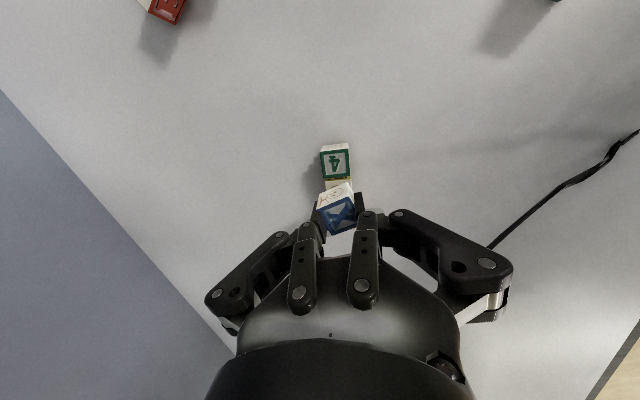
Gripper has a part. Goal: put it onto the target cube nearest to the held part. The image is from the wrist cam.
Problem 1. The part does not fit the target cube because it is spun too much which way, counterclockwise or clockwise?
counterclockwise
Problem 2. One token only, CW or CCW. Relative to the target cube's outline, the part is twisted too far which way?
CCW
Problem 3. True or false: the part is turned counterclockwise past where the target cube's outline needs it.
True
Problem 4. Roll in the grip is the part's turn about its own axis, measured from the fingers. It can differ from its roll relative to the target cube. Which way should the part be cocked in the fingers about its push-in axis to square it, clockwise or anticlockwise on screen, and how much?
clockwise, 13°
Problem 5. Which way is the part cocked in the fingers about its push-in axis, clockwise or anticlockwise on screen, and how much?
anticlockwise, 13°
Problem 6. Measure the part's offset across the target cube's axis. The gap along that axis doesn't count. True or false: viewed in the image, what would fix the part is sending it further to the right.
False
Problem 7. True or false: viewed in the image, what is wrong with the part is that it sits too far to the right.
True
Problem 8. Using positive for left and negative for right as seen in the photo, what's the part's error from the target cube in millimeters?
-2 mm
